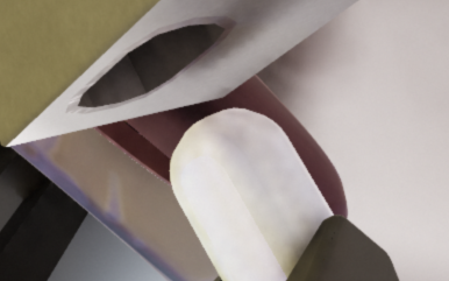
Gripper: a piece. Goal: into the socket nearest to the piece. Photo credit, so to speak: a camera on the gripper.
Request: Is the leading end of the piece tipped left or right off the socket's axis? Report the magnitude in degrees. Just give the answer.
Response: Left, 3 deg

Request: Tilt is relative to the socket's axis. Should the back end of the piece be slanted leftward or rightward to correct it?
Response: It should be slanted leftward.

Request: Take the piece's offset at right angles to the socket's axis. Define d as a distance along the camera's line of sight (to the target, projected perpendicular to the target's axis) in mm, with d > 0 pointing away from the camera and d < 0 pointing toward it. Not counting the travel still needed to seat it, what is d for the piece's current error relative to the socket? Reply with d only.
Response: 19.2

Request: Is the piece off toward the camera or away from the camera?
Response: away from the camera

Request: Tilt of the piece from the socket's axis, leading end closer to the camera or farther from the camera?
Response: Closer
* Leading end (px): [204, 119]
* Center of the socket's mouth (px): [151, 67]
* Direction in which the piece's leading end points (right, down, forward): [-0.50, -0.86, 0.13]
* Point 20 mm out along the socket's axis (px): [207, 180]
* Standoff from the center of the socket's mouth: 7.9 mm
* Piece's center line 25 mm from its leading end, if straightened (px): [265, 241]
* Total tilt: 5 deg
